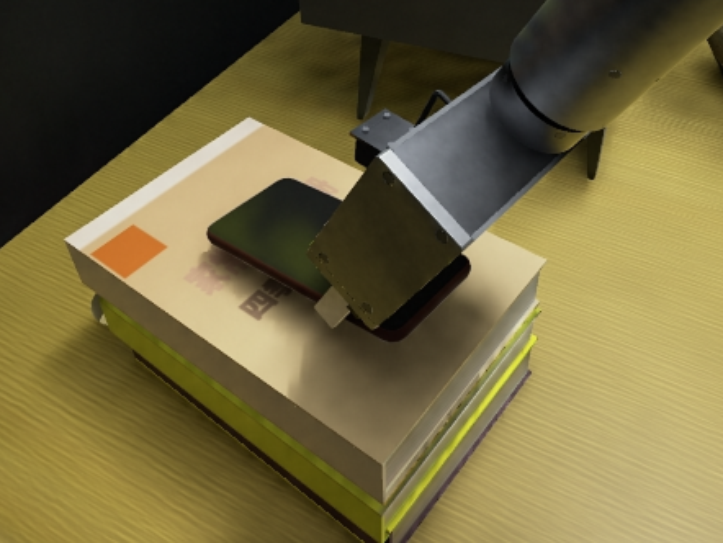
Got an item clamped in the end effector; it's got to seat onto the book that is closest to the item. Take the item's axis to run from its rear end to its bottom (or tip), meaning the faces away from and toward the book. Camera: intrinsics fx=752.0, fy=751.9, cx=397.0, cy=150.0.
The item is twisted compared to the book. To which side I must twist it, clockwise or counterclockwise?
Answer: Counterclockwise

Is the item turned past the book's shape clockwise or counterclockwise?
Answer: clockwise

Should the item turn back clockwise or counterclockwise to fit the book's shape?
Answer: counterclockwise

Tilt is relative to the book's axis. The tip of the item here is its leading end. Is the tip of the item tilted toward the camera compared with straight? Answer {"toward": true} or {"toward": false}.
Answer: {"toward": true}

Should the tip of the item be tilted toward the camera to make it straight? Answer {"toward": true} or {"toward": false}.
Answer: {"toward": false}

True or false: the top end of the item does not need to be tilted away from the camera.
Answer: True

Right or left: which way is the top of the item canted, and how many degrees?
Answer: Left, 2.0 degrees

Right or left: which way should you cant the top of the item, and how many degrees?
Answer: Right, 2.0 degrees

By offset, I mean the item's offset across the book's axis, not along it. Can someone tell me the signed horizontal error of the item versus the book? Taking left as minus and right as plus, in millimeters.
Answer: +20.5 mm

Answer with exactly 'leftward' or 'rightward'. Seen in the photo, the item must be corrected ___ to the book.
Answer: leftward

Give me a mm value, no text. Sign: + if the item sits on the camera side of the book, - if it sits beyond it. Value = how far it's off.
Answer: 30.4

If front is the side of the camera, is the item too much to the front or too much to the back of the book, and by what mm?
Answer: Too much to the front, 30.4 mm.
